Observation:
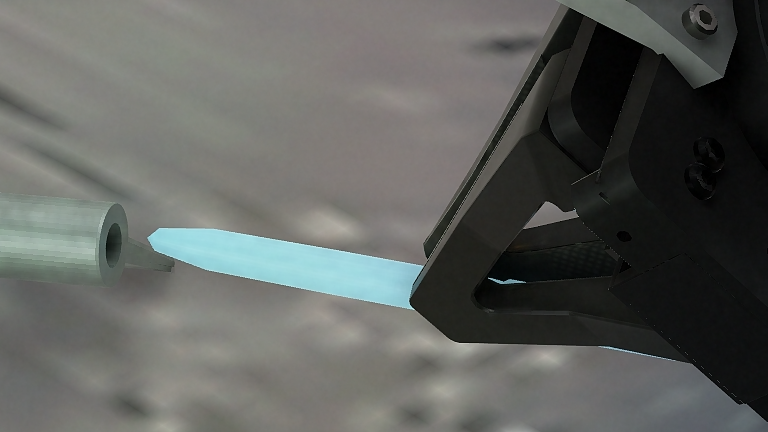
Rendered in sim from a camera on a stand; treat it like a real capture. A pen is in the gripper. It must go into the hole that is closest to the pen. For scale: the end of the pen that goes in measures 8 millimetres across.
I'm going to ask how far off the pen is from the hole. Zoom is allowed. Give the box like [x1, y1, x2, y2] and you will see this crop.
[20, 110, 260, 350]
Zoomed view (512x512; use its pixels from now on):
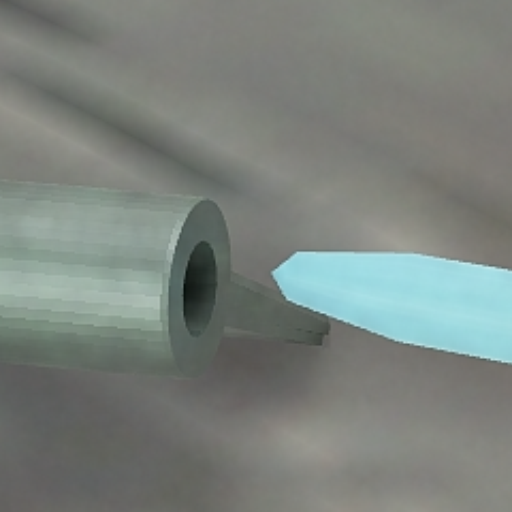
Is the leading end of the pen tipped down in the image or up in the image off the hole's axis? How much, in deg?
5° up
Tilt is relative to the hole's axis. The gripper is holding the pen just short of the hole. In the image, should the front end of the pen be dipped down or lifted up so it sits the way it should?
down
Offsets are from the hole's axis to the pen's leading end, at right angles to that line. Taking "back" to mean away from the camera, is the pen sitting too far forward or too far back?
too far back
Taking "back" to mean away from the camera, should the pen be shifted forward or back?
forward
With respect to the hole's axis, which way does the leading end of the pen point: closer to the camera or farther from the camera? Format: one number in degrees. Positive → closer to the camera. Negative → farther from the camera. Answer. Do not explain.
1
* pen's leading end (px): [271, 272]
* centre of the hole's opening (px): [199, 288]
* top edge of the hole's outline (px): [204, 240]
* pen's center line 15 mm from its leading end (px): [427, 301]
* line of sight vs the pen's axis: 71°
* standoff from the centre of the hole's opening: 5.3 mm
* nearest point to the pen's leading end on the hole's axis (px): [255, 293]
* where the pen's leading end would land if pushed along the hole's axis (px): [216, 267]
